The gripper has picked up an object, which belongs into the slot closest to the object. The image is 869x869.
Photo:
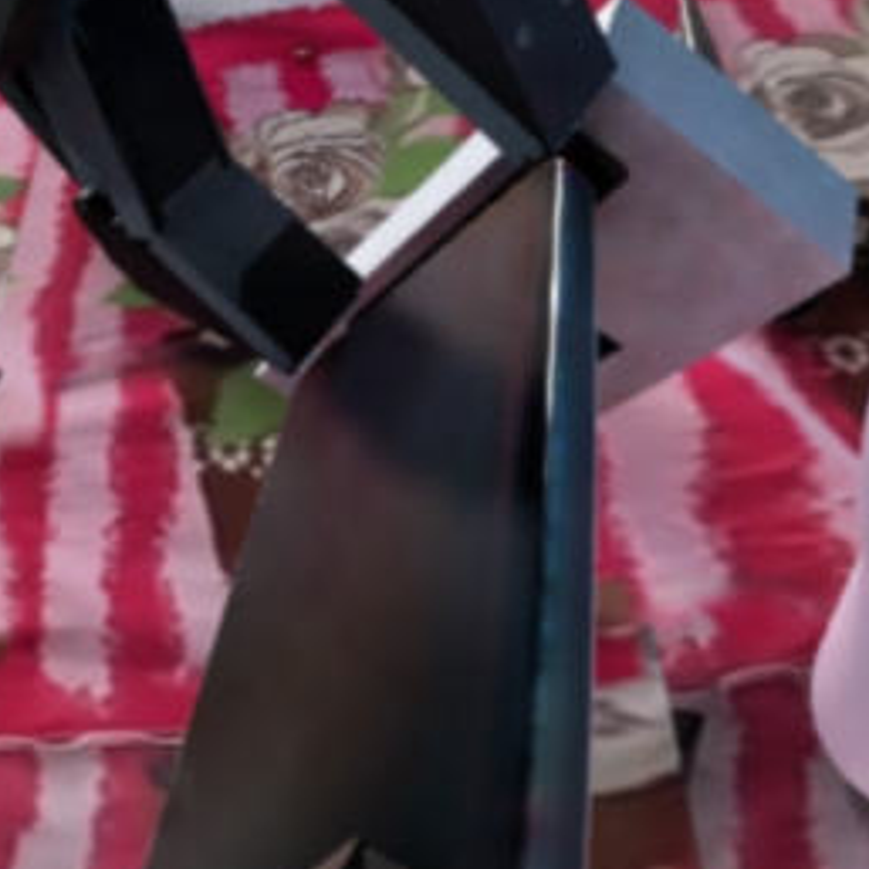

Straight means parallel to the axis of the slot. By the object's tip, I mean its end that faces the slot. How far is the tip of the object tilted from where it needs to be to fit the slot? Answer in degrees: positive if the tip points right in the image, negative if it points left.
-8°

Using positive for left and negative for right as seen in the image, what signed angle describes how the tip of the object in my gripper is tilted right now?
8°

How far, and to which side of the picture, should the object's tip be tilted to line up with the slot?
8° to the right

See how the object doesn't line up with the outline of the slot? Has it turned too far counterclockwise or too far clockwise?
clockwise

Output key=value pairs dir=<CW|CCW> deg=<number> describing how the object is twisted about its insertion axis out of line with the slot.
dir=CW deg=7

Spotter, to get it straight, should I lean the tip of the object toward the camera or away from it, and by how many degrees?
Toward the camera, 17°

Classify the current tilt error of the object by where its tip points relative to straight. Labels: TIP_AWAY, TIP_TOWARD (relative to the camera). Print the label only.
TIP_AWAY

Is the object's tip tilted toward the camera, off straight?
No.

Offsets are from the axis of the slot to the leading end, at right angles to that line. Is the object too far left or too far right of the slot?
left

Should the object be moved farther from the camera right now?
Yes

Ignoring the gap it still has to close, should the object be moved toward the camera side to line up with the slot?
No
